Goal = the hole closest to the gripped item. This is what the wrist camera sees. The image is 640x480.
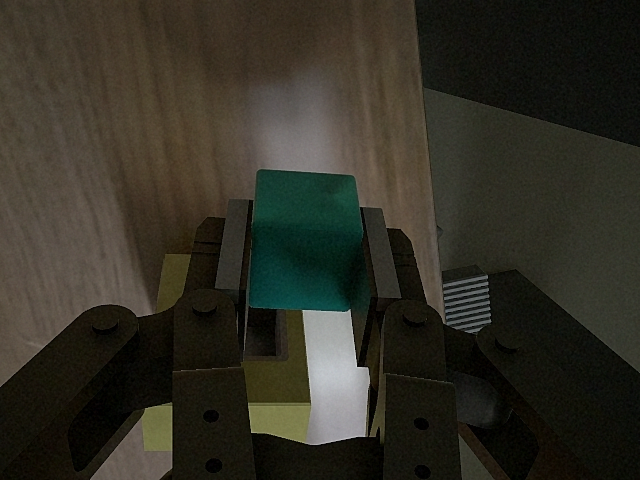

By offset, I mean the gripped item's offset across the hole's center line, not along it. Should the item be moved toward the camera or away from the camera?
away from the camera
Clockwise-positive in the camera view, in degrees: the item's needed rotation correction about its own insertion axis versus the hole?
-3°
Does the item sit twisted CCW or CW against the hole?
It sits twisted 3° CW.
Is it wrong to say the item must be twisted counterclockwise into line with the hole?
No
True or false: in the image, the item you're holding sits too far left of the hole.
False
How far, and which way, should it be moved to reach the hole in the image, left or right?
17 mm left
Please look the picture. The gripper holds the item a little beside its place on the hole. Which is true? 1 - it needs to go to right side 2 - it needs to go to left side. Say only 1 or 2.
2
